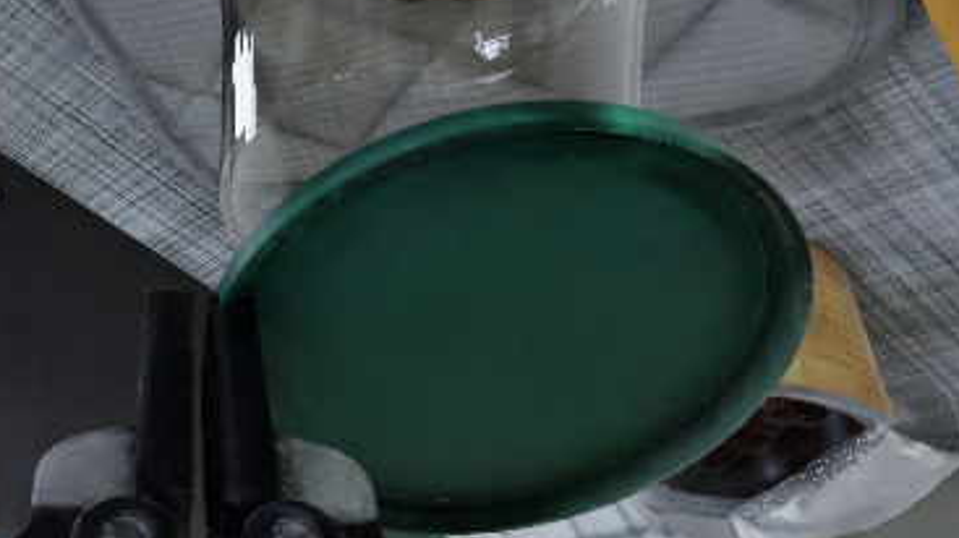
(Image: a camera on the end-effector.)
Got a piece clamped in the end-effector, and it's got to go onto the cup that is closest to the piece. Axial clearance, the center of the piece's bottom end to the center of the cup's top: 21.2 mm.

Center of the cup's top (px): (417, 217)
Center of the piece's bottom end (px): (488, 338)
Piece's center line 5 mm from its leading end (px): (496, 363)
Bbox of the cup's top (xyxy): [219, 69, 637, 329]
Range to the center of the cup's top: 17.5 cm
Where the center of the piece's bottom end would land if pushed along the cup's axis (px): (484, 232)
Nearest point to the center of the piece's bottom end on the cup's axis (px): (414, 322)
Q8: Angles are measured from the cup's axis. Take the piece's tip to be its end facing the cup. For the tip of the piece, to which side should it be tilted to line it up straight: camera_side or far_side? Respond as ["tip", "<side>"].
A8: ["tip", "camera_side"]
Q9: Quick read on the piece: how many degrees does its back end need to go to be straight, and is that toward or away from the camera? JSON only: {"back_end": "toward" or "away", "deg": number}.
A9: {"back_end": "away", "deg": 8}
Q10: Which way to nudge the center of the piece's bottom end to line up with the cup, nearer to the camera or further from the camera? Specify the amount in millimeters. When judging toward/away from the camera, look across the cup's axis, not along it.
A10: Nearer, 3.6 mm
